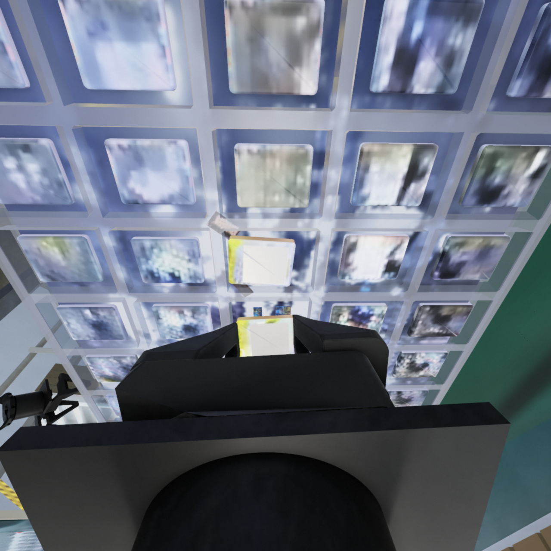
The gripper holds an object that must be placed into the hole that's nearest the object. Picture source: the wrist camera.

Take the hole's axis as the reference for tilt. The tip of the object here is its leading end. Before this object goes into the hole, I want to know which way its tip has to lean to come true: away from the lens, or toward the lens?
Toward the lens

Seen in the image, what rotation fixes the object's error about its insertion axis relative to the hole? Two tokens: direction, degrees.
clockwise 3

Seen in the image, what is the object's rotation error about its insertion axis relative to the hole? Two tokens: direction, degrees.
anticlockwise 3

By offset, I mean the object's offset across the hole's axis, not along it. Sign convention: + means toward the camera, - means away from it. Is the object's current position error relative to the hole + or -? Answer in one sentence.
The error is -.

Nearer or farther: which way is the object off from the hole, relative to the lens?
Farther

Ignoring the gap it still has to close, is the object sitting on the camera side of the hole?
No

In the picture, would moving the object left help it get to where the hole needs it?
No

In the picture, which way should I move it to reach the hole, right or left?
right

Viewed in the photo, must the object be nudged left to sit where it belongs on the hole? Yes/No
No
